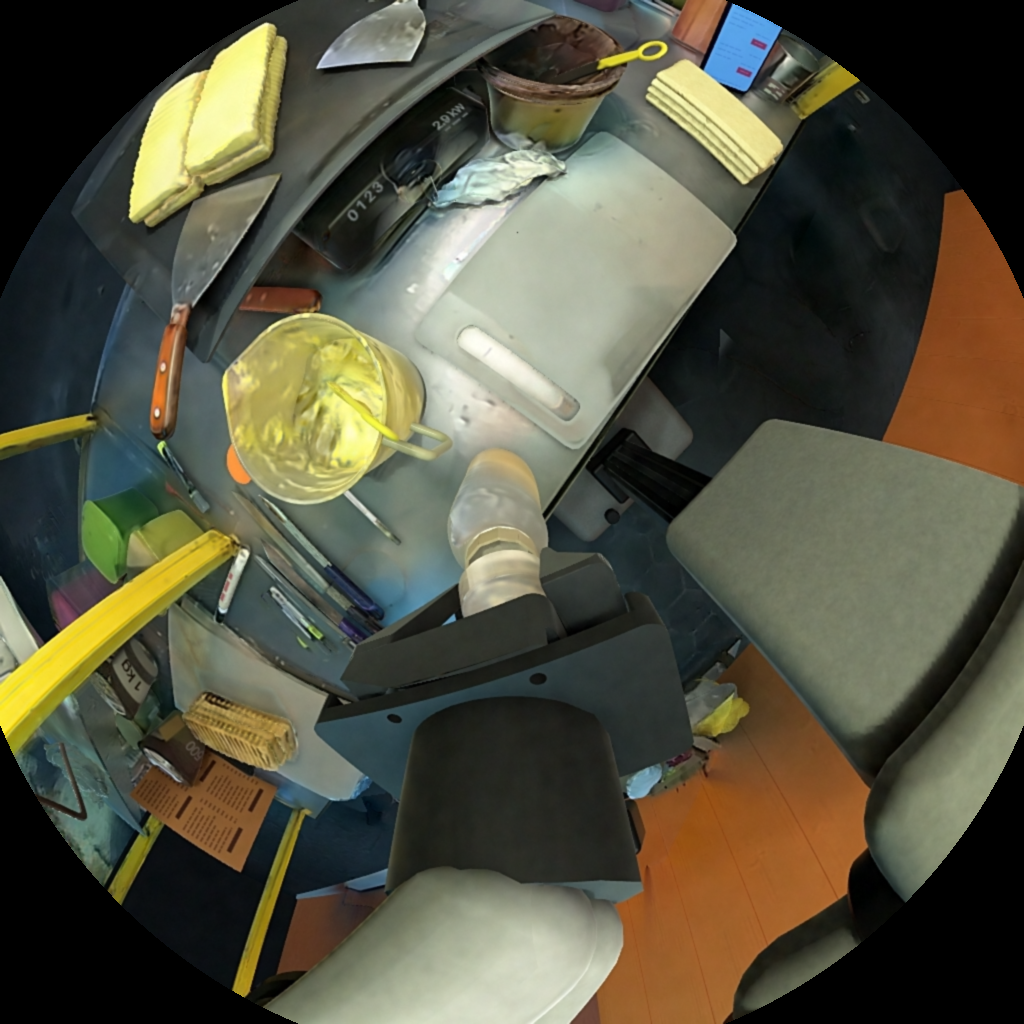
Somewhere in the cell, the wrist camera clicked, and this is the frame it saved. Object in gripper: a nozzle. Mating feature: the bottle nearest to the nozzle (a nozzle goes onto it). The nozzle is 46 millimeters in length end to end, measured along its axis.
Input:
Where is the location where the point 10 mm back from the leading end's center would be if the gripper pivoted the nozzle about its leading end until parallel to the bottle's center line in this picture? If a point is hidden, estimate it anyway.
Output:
(503, 592)
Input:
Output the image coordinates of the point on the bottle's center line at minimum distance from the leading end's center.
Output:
(503, 581)
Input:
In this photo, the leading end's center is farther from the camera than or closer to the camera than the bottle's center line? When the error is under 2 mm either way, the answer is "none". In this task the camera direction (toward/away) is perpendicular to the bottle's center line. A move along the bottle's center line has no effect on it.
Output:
none
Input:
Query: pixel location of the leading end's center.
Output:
(503, 581)
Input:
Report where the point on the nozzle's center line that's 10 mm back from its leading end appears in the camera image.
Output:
(506, 597)
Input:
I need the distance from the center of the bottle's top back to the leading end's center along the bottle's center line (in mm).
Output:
8
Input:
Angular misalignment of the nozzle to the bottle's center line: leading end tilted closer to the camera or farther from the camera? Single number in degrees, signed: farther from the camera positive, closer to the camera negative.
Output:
-19
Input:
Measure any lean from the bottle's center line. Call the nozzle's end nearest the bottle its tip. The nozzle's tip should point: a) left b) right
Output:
b
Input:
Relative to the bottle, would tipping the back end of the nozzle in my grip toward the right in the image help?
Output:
No
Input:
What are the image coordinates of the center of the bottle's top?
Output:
(502, 574)
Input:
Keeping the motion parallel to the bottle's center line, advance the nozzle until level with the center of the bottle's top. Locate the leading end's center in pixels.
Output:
(503, 574)
